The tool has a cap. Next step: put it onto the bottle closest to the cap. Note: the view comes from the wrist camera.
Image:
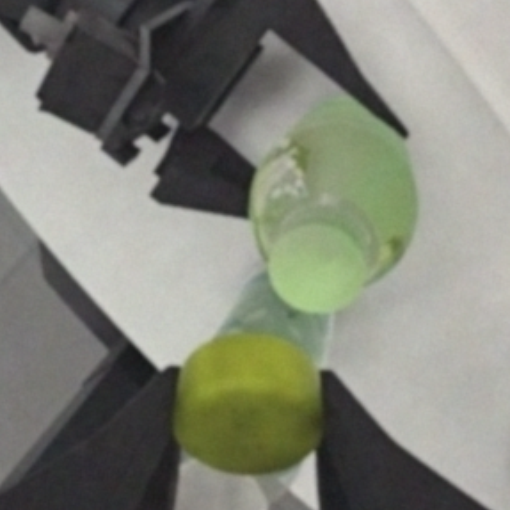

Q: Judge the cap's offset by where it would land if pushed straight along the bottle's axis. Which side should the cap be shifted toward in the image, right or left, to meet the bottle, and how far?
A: Right, 6 mm
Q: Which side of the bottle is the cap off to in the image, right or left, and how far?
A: Left, 6 mm
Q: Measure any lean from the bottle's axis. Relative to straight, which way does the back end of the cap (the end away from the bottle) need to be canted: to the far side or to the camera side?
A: Camera side
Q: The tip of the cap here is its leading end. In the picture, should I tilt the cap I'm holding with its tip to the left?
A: No
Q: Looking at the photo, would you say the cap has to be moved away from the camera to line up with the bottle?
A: No
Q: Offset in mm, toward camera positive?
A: -14 mm
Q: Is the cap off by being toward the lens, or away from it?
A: Away from the lens, 14 mm.
